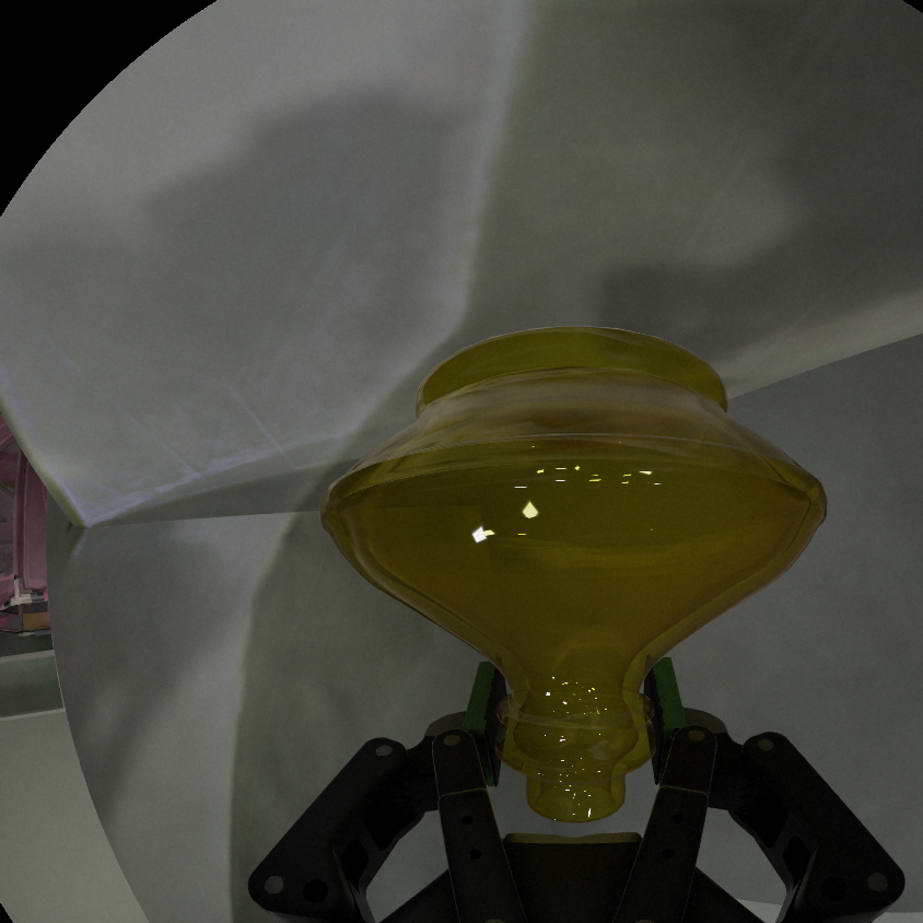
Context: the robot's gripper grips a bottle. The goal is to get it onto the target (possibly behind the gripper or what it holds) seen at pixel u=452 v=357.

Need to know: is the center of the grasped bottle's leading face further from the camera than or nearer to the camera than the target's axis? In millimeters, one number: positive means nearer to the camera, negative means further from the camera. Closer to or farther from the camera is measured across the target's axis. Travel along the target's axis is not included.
-14

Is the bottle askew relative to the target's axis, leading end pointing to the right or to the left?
right

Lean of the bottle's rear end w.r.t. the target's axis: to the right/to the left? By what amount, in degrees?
left, 11°

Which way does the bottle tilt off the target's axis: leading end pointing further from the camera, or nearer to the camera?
nearer
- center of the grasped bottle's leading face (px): (571, 401)
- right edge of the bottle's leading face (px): (714, 406)
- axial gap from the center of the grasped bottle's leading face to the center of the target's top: 17 mm
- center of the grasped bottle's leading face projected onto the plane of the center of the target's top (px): (560, 356)
